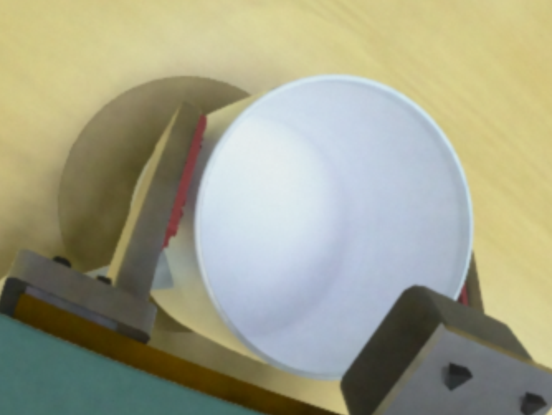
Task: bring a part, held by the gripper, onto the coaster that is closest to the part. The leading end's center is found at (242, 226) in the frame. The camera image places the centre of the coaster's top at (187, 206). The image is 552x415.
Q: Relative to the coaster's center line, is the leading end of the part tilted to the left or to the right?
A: left
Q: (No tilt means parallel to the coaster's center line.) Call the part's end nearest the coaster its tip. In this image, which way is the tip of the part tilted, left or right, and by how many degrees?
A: Left, 3 degrees
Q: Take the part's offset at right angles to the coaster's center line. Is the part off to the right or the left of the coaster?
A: It's off to the right.
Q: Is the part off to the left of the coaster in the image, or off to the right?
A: It's off to the right.
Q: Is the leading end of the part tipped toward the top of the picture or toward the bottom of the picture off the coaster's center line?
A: down
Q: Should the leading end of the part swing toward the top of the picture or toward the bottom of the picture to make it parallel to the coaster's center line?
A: up
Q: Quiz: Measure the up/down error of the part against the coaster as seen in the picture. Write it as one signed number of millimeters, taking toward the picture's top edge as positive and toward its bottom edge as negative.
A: -7.2 mm
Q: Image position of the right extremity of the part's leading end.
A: (345, 221)
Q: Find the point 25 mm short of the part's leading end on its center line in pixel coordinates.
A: (262, 226)
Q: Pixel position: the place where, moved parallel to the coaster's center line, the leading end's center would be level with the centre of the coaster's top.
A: (234, 222)
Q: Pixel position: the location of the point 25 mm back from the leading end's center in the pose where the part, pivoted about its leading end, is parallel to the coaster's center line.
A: (259, 233)
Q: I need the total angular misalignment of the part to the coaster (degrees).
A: 7
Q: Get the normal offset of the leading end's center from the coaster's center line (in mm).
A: 20.0
